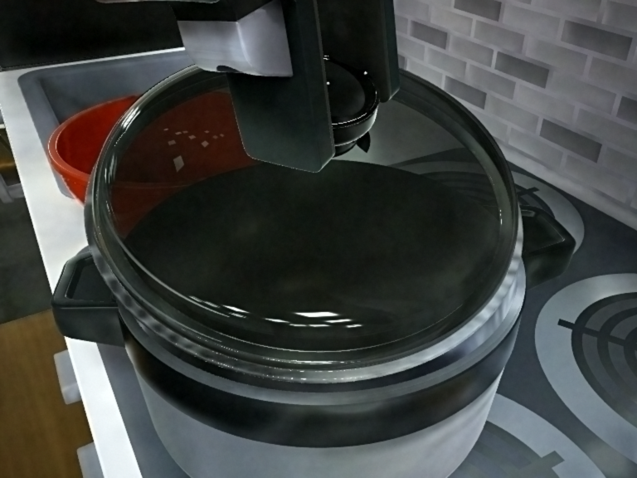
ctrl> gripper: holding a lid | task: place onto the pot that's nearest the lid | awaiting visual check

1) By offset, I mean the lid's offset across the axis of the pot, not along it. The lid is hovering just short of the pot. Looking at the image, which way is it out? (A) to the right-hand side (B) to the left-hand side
B

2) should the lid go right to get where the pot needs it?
yes

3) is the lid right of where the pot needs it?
no

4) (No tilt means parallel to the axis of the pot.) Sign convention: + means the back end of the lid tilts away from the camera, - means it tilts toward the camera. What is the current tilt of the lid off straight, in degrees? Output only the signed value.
-15

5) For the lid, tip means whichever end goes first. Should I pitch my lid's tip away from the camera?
No.

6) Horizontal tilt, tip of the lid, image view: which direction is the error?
Left

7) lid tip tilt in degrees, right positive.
-5

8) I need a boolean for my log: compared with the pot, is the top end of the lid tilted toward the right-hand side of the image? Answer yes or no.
yes
